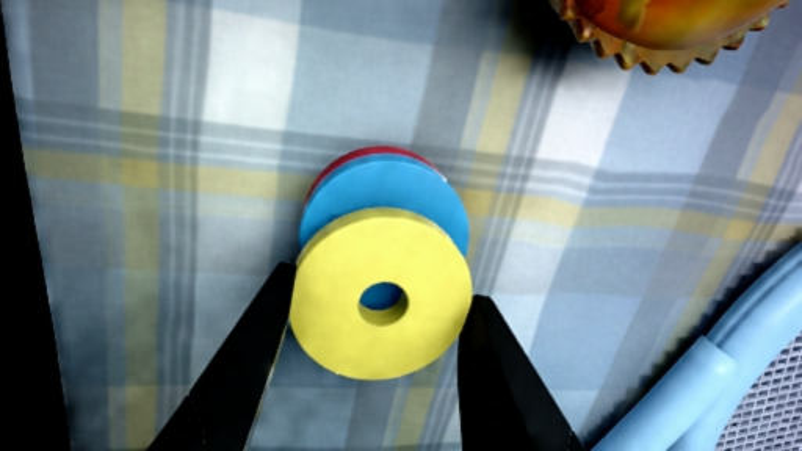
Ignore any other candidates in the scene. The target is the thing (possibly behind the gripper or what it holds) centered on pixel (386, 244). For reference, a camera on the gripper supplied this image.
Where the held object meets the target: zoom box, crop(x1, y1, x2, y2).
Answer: crop(220, 71, 600, 451)
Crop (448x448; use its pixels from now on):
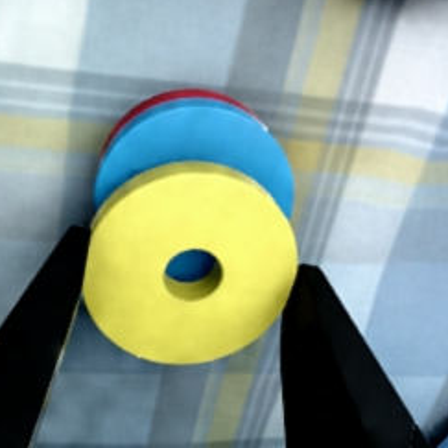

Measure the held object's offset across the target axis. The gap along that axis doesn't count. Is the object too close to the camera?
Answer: No.

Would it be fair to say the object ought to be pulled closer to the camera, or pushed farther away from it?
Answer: pulled

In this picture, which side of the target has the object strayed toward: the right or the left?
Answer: It has strayed toward the left.

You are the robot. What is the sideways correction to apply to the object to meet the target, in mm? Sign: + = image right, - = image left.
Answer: +4.1 mm

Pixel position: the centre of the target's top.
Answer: [196, 204]

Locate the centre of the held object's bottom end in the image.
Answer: [188, 257]

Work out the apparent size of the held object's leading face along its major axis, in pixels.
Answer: 205

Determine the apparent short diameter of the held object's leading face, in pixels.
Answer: 179

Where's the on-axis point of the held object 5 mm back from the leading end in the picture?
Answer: [191, 269]

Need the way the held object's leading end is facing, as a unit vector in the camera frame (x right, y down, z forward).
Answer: [-0.17, -0.35, 0.92]

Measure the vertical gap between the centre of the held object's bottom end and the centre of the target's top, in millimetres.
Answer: 5.4

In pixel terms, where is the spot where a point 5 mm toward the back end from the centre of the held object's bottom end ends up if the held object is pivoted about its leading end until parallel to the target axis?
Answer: [190, 269]

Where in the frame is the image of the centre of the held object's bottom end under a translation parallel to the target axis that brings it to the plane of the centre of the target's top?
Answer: [186, 245]

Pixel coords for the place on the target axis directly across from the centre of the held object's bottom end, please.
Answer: [199, 215]
